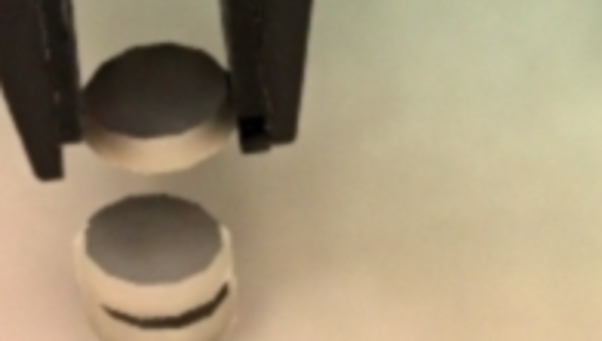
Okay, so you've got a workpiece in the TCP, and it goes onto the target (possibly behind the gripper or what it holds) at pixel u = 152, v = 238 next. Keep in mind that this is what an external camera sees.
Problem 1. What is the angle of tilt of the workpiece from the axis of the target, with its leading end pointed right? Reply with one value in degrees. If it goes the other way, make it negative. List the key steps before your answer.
Leading end at (159, 122)
10 mm back along its center line: (150, 49)
If it were straight, that would be at (160, 44)
The difference has a component of 9.7 px left
At about 10.34 px/mm, that's 9.7 / 10.34 = 0.9 mm
Its top leans asin(0.9 / 10) = 5° that way, so its leading end points right
Answer: 5
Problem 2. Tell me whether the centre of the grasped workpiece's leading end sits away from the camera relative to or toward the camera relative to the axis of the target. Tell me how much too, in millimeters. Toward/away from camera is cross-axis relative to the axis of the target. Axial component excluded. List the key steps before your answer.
Leading end at (159, 122), target at (152, 238)
Gap along the axis ≈ 12.5 mm
Pushed straight on, it lands at (158, 213)
Its miss has a component of 25.1 px away from the camera
Scale that way ≈ 6.42 px/mm
Offset = 25.1 / 6.42 = 3.9 mm
Answer: away, 3.9 mm
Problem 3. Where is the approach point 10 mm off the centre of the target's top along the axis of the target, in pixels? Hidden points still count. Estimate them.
(153, 166)
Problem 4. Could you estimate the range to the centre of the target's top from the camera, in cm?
24.5 cm
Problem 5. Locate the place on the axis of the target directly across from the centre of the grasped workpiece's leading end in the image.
(153, 147)
